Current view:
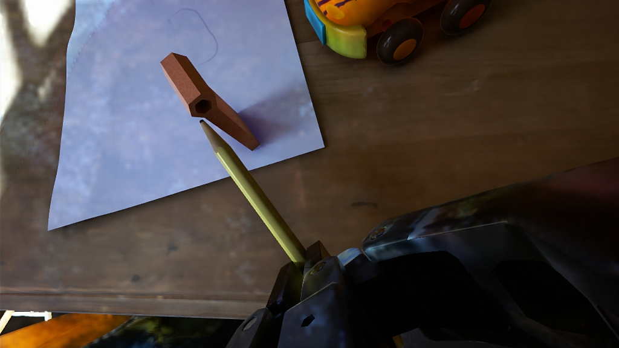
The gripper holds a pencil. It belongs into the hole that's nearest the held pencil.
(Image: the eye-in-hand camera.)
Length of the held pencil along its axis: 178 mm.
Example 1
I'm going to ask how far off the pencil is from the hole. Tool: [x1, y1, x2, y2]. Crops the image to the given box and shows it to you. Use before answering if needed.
[150, 80, 260, 190]
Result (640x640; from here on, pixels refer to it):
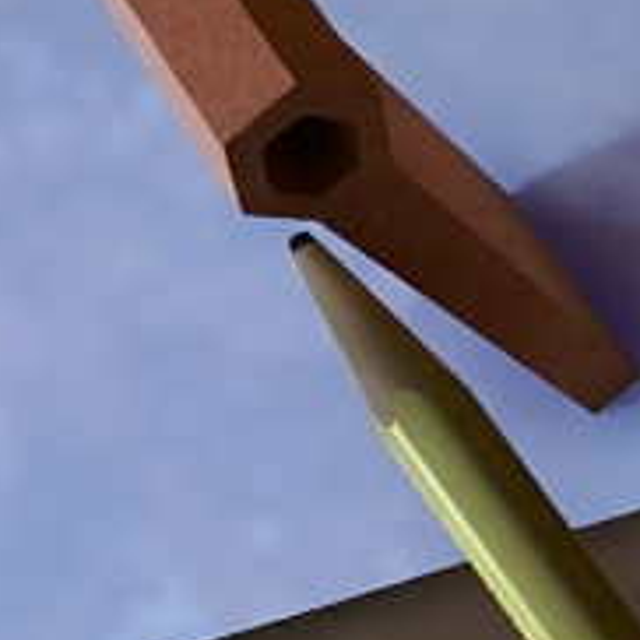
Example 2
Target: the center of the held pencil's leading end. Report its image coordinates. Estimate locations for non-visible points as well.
(295, 234)
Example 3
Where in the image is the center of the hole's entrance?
(312, 156)
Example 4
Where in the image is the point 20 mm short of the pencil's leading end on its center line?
(448, 444)
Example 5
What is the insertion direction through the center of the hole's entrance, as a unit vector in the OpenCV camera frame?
[-0.59, -0.73, 0.35]
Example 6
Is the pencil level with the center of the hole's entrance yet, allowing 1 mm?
No
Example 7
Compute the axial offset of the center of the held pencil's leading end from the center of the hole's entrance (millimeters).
10
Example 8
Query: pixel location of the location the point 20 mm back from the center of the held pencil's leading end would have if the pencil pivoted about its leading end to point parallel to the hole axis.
(416, 417)
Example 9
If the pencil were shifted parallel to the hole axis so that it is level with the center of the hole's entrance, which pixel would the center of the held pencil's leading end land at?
(243, 154)
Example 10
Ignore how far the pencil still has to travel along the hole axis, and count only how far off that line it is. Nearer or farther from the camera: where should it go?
farther
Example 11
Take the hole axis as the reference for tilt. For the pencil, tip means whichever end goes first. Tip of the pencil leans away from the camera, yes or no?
No
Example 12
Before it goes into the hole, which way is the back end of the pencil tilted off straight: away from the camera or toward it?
The back end is tilted 19° away from the camera.
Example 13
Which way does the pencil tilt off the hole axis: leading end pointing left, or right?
Left
